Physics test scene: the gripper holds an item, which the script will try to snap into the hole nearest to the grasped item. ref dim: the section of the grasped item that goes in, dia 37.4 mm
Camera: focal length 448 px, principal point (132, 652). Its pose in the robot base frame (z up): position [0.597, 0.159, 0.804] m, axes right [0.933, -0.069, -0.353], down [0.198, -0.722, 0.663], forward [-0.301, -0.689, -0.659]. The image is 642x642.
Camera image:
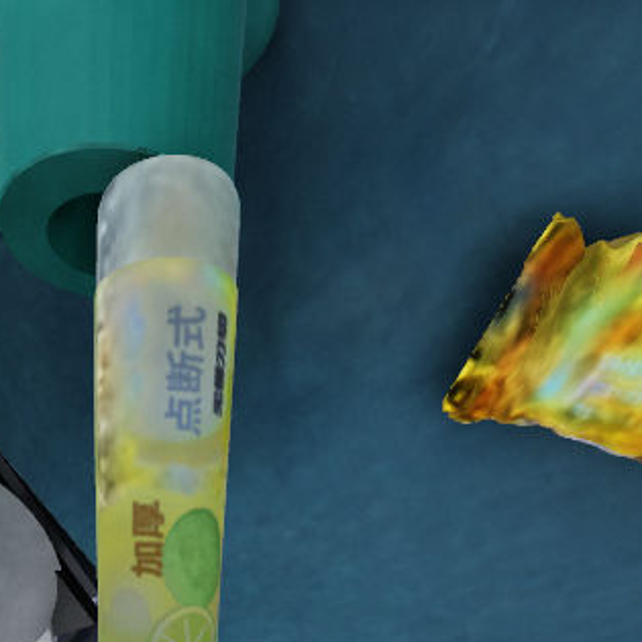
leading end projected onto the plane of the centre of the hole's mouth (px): (168, 199)
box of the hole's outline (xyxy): [46, 192, 181, 279]
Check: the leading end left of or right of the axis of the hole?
right
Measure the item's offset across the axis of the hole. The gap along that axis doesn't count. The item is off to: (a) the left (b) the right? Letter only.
b
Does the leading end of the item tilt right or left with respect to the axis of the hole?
left
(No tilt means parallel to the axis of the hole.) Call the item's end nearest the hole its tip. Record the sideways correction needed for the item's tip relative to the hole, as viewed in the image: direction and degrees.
Right, 1.5°
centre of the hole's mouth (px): (114, 242)
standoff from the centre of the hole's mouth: 1.7 mm
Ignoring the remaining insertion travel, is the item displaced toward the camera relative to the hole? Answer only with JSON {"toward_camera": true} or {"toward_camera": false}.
{"toward_camera": true}
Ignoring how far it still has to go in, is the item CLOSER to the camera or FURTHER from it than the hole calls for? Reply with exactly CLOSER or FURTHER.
CLOSER
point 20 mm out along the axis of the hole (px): (112, 321)
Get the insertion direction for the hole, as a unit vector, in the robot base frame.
[-0.09, 0.86, -0.50]
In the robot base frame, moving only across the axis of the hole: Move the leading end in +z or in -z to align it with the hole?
-z
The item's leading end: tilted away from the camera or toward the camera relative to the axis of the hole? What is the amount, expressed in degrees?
toward, 0.2 deg
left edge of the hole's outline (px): (47, 239)
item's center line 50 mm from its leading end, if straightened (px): (158, 424)
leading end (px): (168, 207)
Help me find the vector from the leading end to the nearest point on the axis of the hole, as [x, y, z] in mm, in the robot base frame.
[-19.5, -7.3, -9.3]
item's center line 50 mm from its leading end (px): (163, 424)
